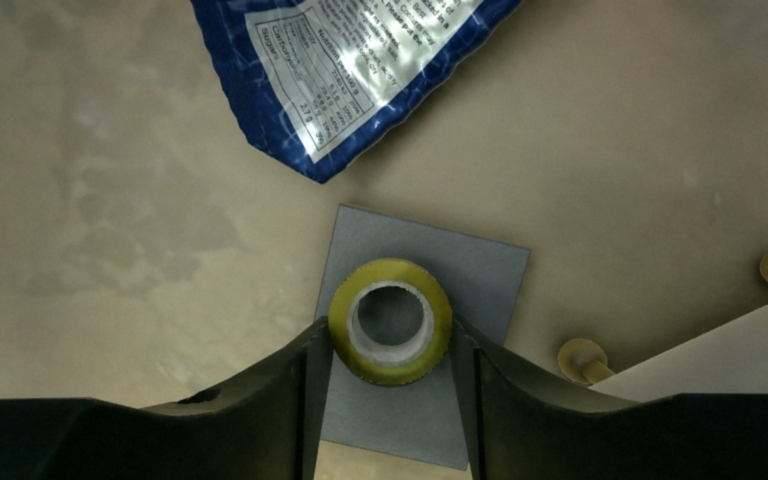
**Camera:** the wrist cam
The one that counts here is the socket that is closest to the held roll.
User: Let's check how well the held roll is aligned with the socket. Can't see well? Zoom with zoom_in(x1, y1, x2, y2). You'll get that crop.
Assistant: zoom_in(260, 160, 540, 440)
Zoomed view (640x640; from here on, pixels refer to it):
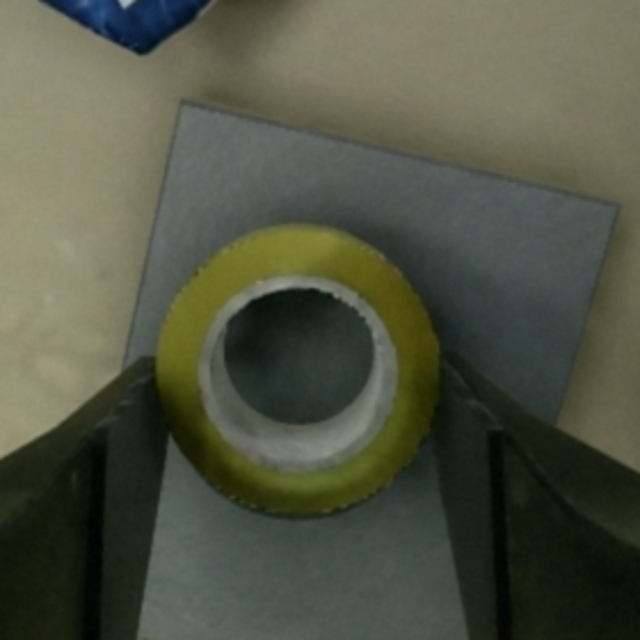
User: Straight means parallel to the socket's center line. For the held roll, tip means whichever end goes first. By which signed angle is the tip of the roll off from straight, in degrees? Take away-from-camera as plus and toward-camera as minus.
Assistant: +6°
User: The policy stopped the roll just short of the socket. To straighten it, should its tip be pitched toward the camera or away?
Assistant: Its tip should be pitched toward the camera.
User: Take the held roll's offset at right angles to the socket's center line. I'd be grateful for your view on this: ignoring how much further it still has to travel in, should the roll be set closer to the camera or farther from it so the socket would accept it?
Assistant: farther
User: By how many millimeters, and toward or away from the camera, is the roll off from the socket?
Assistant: 14 mm toward the camera.
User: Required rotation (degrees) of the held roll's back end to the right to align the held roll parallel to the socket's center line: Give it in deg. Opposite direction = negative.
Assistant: 1
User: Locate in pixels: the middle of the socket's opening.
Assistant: [298, 399]
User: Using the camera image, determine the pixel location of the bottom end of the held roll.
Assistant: [298, 349]
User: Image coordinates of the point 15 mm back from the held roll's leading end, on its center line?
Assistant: [297, 370]
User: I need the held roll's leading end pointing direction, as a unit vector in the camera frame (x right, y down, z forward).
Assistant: [0.03, -0.02, 1.00]
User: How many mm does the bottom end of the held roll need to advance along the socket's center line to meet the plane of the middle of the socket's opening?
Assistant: 9 mm
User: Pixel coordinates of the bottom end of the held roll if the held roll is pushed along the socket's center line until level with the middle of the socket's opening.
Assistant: [297, 334]
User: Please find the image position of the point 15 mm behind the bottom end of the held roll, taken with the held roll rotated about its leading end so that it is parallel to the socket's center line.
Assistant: [300, 379]
